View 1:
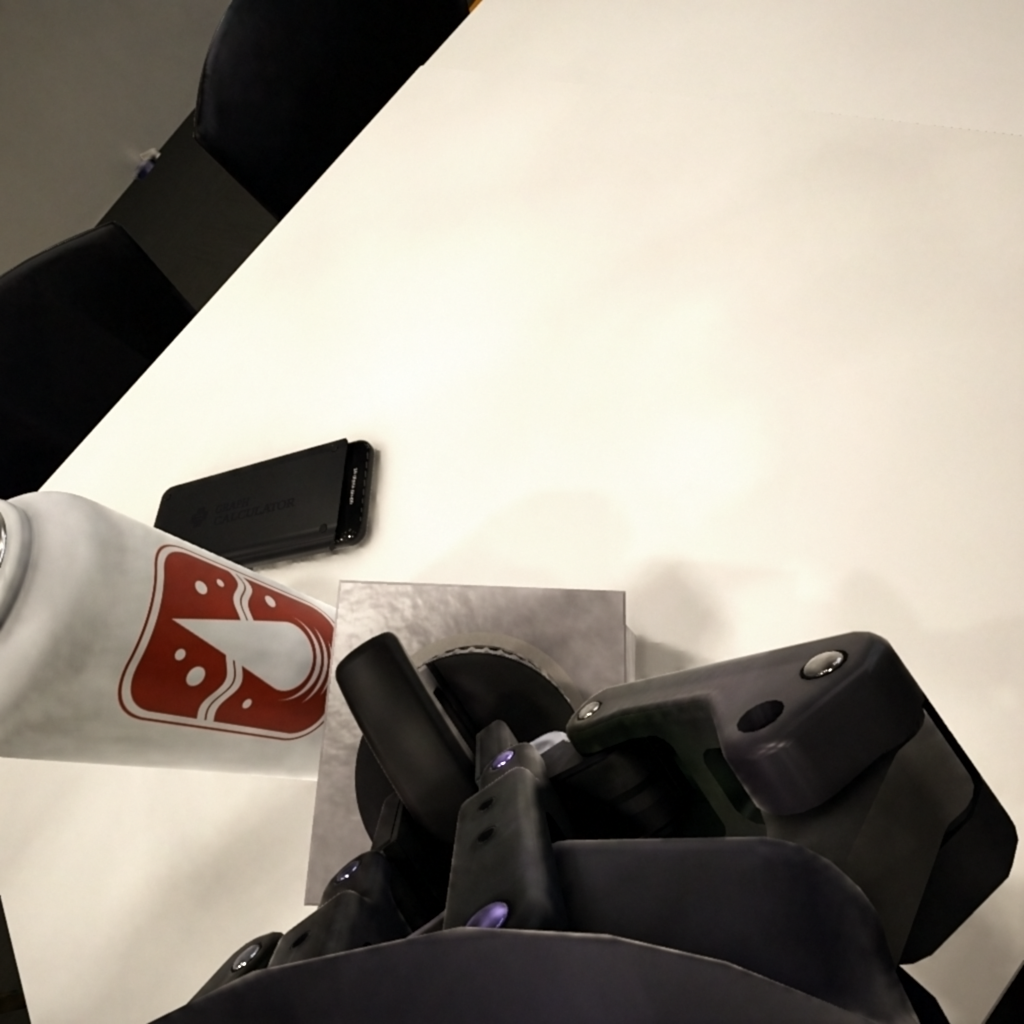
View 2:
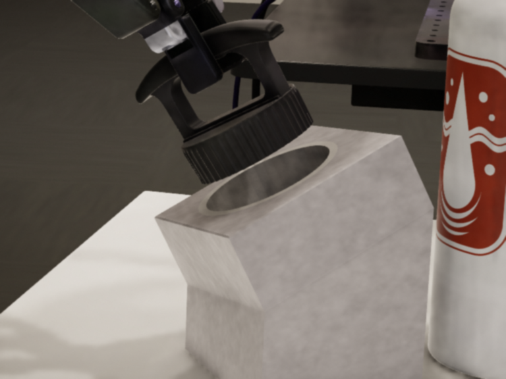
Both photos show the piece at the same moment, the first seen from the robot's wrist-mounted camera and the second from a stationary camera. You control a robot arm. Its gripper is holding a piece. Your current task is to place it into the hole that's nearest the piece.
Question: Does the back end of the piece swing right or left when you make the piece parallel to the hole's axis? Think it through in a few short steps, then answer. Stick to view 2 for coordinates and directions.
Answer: Leading end at [257, 152]
30 mm back along its center line: [229, 103]
If it were straight, that would be at [233, 102]
The difference has a component of 4.0 px left
At about 1.9 px/mm, that's 4.0 / 1.9 = 2.1 mm
Its back end leans asin(2.1 / 30) = 4° that way, so its leading end points right
Answer: Right

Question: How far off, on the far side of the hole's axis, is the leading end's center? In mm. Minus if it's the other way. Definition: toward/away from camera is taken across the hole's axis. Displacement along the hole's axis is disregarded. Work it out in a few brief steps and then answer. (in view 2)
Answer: Leading end at [257, 152], hole at [267, 177]
Gap along the axis ≈ 15.3 mm
Pushed straight in, it lands at [269, 177]
Its miss has a component of 0.3 px toward the camera
Scale that way ≈ 0.48 px/mm
Offset = 0.3 / 0.48 = 0.6 mm
Answer: -0.6

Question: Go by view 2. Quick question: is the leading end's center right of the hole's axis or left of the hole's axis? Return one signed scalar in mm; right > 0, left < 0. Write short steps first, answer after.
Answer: Leading end at [257, 152], hole at [267, 177]
Gap along the axis ≈ 15.3 mm
Pushed straight in, it lands at [269, 177]
Its miss has a component of 2.0 px right
Scale that way ≈ 1.88 px/mm
Offset = 2.0 / 1.88 = 1.1 mm
Answer: 1.1

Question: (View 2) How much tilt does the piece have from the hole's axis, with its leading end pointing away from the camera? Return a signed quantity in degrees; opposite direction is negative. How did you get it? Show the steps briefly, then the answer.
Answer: If it were straight, the piece would be seen about 76° from end-on
It's seen about 82° from end-on
Its back end leans 82 - 76 = 6° away from the camera, so its leading end points toward the camera
Answer: -6

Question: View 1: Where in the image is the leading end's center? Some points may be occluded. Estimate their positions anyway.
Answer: [474, 753]

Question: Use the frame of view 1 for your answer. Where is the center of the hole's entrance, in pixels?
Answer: [478, 750]

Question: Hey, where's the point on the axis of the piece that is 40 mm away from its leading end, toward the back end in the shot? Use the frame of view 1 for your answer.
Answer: [472, 792]

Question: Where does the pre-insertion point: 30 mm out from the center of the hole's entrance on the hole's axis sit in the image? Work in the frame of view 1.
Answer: [475, 762]

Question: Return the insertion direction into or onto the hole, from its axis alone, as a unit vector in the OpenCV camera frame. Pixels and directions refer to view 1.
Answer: [-0.02, 0.25, 0.97]

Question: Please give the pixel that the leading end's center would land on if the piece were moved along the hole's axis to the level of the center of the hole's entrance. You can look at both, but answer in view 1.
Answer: [476, 747]

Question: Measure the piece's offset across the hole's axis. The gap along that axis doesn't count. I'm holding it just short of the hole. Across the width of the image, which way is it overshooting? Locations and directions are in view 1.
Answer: To the left.

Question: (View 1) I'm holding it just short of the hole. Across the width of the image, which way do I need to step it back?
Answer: To the right.
